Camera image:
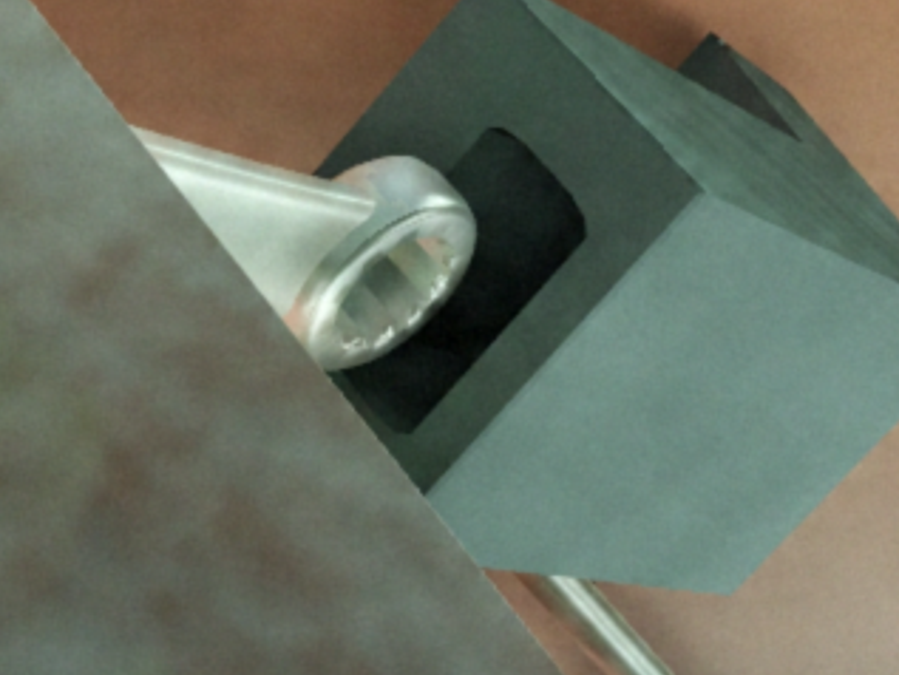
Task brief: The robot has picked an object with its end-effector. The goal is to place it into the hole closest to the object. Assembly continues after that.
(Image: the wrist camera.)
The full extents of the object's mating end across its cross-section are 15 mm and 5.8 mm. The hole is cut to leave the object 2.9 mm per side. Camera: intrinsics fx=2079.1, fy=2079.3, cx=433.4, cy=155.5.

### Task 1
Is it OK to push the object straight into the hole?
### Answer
No. Swing the object's rear end 5 degrees away from the viewer, pivoting on its leading end. Then slide it straight in.
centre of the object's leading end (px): (423, 278)
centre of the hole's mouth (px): (449, 279)
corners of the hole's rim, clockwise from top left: (498, 114), (598, 224), (399, 447), (311, 331)
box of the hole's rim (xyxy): [311, 114, 598, 447]
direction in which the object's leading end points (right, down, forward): [0.49, 0.17, 0.86]
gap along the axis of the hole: 1.6 mm
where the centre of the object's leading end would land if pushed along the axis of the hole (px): (436, 282)
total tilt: 5 degrees
